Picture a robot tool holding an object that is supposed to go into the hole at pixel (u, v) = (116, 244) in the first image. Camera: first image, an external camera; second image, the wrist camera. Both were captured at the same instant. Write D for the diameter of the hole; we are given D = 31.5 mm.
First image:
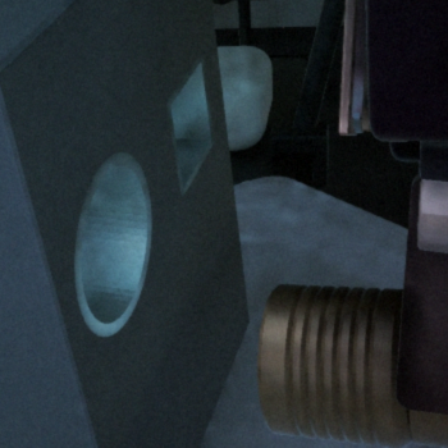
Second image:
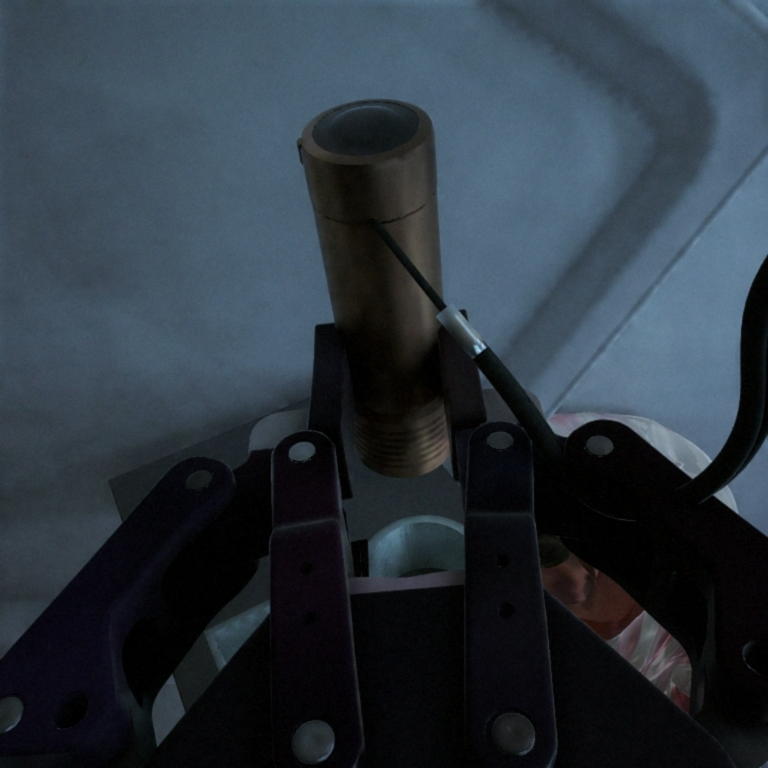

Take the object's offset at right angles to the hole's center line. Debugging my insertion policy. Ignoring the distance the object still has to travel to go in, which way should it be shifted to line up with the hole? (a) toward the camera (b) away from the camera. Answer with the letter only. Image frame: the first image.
a
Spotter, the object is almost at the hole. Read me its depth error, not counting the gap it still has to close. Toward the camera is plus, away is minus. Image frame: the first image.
-6.9 mm
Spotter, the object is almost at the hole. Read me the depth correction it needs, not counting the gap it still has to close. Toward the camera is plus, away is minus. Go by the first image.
+6.9 mm
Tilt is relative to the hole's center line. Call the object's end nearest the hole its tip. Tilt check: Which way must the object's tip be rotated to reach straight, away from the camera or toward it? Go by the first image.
The tip must be rotated 2° toward the camera.
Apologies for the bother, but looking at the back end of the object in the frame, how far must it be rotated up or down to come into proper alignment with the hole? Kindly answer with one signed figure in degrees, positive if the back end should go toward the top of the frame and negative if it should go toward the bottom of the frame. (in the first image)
-5°
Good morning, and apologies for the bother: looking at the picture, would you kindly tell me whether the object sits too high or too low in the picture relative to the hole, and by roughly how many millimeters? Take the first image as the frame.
Too low, by 17.3 mm
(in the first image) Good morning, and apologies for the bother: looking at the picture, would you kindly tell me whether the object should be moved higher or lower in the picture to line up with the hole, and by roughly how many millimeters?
Higher, by 17.3 mm
